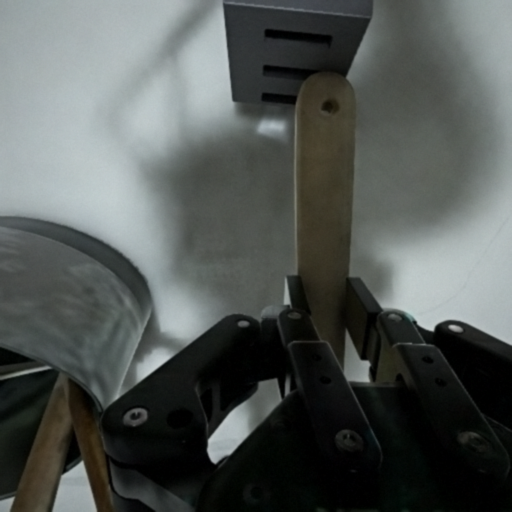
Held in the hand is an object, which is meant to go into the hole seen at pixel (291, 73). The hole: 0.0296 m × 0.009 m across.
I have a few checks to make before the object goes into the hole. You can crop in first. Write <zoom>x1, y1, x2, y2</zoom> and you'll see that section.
<zoom>160, 50, 440, 330</zoom>
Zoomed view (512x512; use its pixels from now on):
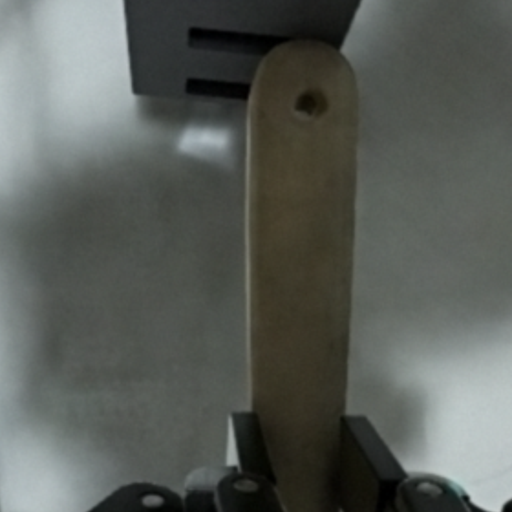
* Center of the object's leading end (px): (303, 46)
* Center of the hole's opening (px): (240, 43)
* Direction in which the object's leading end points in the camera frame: [0.03, -1.00, 0.05]
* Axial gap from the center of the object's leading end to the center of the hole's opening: 0.1 cm
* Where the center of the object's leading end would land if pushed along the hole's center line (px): (304, 42)
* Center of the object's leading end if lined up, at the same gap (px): (240, 46)
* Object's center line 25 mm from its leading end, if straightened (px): (296, 133)

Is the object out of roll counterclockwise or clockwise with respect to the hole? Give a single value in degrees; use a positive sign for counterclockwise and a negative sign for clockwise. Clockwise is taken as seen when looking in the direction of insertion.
-1

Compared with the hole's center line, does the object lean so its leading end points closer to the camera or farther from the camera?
Closer

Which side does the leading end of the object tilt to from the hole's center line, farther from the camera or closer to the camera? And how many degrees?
4° closer

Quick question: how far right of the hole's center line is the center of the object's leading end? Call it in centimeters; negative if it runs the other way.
1.7

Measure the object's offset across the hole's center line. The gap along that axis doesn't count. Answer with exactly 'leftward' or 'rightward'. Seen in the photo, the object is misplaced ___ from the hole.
rightward

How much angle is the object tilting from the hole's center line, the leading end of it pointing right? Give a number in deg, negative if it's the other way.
-4
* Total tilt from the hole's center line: 6°
